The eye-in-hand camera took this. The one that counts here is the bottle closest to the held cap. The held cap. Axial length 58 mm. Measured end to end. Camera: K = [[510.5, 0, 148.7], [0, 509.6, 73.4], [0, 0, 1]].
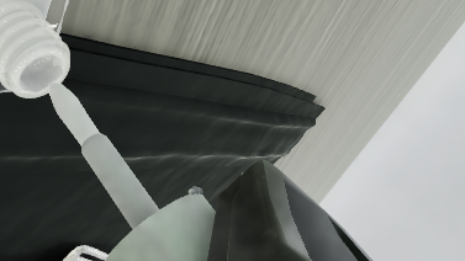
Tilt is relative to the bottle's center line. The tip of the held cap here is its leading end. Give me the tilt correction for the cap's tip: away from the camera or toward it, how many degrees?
Away from the camera, 6°
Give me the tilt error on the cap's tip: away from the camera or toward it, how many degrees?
Toward the camera, 6°
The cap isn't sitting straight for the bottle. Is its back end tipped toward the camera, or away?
Away
